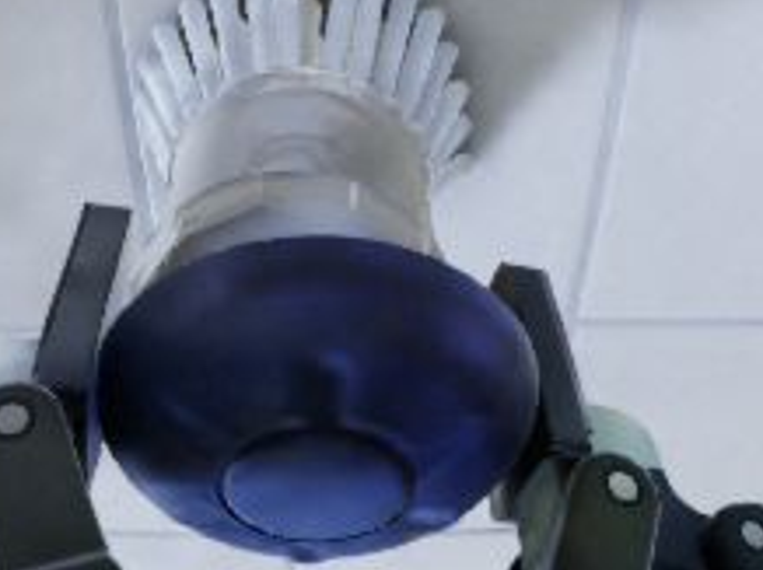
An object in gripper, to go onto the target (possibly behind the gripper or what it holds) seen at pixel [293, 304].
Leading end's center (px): (316, 405)
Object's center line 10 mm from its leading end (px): (316, 465)
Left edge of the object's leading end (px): (97, 399)
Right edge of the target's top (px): (451, 311)
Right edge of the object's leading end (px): (531, 409)
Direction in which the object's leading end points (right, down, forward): [-0.03, -0.71, 0.70]
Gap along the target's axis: 29 mm
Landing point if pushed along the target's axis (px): (319, 269)
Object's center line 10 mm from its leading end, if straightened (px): (314, 465)

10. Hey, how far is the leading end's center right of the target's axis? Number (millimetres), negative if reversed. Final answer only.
4

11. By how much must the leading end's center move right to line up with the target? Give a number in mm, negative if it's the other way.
-4

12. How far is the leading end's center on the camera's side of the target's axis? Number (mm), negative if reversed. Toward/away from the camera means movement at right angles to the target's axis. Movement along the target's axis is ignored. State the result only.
8
